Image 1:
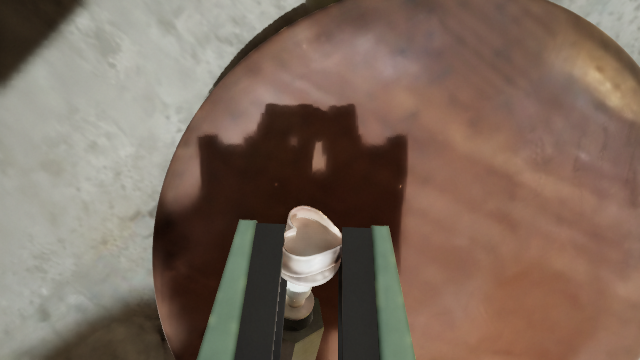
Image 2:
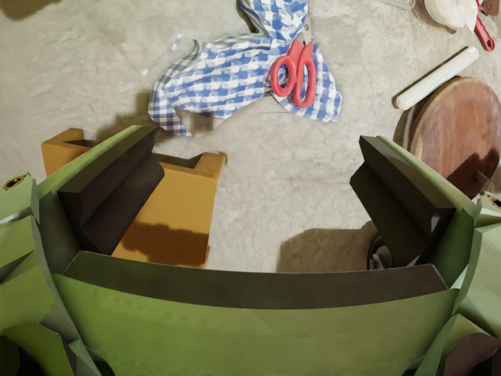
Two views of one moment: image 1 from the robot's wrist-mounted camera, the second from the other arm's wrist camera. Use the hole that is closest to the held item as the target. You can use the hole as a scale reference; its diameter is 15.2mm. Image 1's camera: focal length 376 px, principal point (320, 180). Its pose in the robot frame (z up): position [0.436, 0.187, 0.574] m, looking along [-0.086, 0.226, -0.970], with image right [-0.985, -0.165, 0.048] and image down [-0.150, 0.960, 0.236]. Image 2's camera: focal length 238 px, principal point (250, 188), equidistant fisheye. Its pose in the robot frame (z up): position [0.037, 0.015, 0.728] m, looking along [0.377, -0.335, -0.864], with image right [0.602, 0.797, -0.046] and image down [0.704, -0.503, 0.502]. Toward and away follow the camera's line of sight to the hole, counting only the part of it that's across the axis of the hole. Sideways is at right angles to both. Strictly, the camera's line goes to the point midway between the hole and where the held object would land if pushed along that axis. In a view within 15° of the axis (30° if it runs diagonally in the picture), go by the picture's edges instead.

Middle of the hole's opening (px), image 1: (291, 312)
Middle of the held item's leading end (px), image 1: (294, 301)
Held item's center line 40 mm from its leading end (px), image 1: (310, 236)
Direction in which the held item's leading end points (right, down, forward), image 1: [-0.16, 0.67, 0.73]
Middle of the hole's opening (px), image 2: (483, 195)
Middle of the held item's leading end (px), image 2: (482, 197)
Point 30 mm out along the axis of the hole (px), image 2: (476, 205)
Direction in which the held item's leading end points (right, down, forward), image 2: [0.69, -0.70, 0.20]
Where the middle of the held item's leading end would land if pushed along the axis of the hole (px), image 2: (483, 195)
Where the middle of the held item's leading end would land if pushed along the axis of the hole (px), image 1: (291, 312)
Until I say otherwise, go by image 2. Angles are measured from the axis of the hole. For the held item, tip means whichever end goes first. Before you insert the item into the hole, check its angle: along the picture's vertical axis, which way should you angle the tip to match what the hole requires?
Down
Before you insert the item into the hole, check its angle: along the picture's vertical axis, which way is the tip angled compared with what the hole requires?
Up
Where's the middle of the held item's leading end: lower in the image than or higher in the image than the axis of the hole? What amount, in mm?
Higher, 0.1 mm
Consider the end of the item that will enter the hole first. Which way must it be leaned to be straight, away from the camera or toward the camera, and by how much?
Toward the camera, 7°
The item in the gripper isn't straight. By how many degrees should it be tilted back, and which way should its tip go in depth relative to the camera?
7°, tip toward the camera
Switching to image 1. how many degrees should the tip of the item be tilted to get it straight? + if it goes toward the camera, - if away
+16°
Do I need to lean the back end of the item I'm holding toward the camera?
No.
